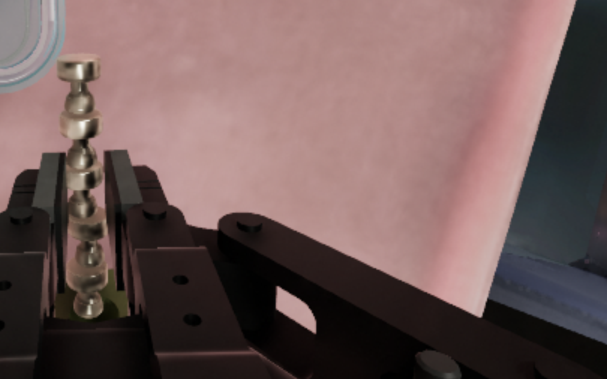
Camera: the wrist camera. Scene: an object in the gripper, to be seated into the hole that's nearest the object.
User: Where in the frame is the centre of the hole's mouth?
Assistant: [94, 315]
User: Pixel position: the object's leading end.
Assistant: [88, 311]
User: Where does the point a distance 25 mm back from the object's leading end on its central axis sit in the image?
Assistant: [85, 238]
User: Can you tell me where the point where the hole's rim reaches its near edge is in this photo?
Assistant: [95, 337]
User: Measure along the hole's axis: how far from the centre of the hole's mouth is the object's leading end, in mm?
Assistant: 1.5 mm
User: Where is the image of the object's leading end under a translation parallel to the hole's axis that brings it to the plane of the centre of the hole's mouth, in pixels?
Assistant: [88, 315]
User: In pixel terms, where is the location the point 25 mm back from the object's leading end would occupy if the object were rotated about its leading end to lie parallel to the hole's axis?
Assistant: [86, 249]
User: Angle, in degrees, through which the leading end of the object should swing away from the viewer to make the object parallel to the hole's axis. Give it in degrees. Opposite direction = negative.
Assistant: +12
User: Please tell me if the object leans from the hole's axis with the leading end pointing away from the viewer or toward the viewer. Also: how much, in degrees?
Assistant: 12° toward
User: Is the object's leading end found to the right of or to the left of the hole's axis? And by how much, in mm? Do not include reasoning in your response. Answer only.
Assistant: 1.8 mm left
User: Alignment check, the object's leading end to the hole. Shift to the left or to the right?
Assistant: Right
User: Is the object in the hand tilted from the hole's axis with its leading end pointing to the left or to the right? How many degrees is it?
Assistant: 0°
